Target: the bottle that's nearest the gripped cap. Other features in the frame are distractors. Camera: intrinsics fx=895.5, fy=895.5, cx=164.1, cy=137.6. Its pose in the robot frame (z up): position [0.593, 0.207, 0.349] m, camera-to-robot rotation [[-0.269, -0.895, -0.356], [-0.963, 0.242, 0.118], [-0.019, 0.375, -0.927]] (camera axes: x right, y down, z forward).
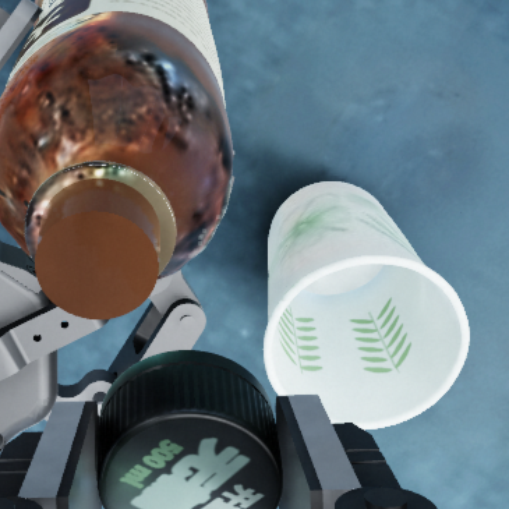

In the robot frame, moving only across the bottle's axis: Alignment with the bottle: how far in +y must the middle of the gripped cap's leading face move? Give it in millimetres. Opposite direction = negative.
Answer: 13.7
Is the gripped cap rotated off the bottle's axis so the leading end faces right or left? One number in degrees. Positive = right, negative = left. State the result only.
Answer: -1
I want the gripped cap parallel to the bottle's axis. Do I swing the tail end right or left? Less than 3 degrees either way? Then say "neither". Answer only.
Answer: neither
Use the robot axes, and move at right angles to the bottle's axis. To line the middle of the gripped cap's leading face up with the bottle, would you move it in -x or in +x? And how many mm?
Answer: 18.7 mm +x
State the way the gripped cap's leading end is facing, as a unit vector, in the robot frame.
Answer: [-0.01, 0.02, -1.00]
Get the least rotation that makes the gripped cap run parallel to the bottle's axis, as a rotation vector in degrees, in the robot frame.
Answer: [-1, 0, 0]
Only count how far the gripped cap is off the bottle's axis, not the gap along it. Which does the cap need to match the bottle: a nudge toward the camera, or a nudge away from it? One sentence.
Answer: It needs a nudge toward the camera.
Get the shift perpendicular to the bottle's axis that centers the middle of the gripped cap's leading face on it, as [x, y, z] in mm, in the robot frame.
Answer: [18.7, 13.7, 0.0]
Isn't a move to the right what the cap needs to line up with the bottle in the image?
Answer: No
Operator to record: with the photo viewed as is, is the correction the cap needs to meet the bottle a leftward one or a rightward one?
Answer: Leftward
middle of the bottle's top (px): [96, 267]
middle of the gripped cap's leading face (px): [186, 422]
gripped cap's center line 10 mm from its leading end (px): [187, 461]
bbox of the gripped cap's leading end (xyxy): [99, 348, 273, 490]
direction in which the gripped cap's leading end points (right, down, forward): [0.01, -0.36, 0.93]
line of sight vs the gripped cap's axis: 39 degrees
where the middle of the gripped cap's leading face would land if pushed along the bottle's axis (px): [186, 328]
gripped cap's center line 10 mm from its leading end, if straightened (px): [186, 462]
